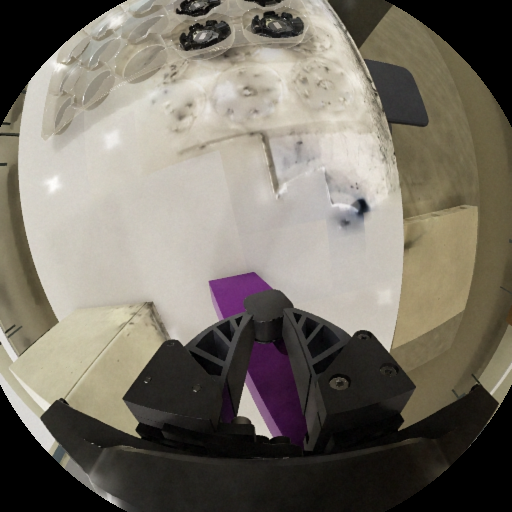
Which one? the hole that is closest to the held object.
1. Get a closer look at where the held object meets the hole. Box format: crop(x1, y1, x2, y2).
crop(160, 260, 320, 420)
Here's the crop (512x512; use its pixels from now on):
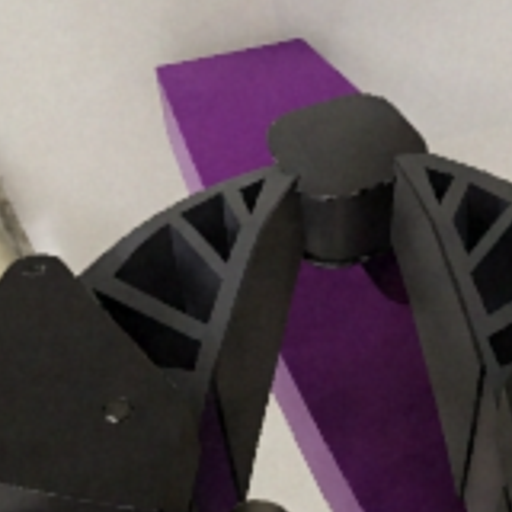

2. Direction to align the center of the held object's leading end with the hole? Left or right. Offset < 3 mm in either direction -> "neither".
Right

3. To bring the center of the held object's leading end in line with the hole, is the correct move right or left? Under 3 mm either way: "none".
Right

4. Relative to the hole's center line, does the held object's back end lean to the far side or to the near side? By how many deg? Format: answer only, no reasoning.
Near side, 9°
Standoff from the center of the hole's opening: 27 mm
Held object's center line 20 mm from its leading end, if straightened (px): (344, 134)
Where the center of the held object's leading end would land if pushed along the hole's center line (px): (352, 303)
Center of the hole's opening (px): (420, 260)
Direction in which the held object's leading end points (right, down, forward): [0.07, 0.90, 0.44]

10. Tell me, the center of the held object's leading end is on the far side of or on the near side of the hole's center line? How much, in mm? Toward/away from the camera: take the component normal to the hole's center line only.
Near side, 15 mm
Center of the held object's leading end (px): (348, 216)
